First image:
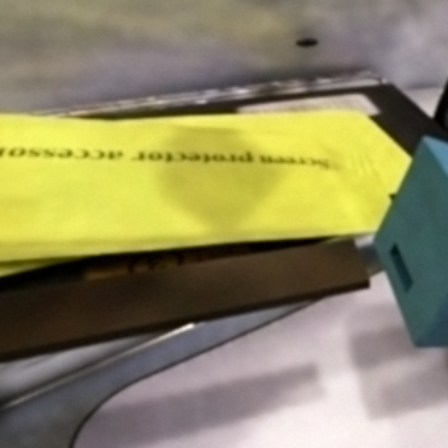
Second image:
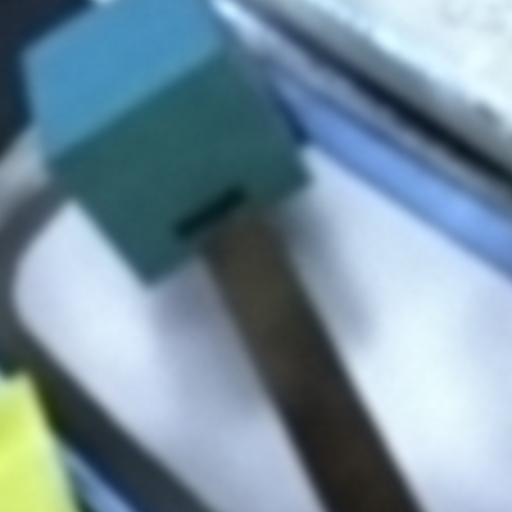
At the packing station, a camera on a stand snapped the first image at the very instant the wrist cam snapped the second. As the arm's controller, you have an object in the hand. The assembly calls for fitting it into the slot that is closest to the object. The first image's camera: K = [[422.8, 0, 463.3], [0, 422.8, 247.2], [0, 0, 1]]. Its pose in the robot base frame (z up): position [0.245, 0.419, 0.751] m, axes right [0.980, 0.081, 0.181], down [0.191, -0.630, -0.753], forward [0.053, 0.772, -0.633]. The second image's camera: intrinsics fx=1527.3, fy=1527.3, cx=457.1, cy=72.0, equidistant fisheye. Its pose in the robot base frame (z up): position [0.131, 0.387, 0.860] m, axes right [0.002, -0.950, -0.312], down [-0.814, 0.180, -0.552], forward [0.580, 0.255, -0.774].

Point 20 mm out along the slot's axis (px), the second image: (237, 288)
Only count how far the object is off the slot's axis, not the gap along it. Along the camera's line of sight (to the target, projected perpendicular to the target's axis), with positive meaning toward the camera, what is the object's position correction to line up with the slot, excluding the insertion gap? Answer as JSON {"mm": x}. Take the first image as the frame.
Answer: {"mm": -4}
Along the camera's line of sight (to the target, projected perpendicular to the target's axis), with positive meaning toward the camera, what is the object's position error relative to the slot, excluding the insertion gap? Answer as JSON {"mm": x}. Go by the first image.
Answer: {"mm": 4}
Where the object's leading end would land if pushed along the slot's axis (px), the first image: (410, 267)
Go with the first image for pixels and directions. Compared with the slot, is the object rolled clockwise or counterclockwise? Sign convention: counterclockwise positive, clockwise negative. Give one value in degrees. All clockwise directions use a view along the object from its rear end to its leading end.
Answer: -1.7
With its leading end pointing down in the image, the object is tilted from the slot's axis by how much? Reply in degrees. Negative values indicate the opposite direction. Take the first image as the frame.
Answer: -17.3
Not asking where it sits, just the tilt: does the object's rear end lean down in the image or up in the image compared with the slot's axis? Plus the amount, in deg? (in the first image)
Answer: Down, 17.3°
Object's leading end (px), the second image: (229, 223)
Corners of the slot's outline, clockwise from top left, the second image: (170, 228), (238, 184), (249, 199), (181, 242)
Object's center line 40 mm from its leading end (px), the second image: (352, 465)
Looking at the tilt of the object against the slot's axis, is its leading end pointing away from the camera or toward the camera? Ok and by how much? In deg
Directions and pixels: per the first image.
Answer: Toward, 16.8°
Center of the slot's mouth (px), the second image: (209, 213)
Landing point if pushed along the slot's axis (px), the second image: (217, 190)
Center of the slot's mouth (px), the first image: (400, 267)
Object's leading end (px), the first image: (363, 262)
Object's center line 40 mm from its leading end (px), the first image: (74, 315)
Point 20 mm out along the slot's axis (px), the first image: (293, 255)
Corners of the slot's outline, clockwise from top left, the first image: (395, 241), (413, 282), (406, 294), (389, 253)
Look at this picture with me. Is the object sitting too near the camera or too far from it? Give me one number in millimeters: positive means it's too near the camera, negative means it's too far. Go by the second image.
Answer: +3 mm
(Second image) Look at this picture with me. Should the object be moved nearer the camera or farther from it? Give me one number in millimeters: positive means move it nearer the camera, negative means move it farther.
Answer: -3 mm
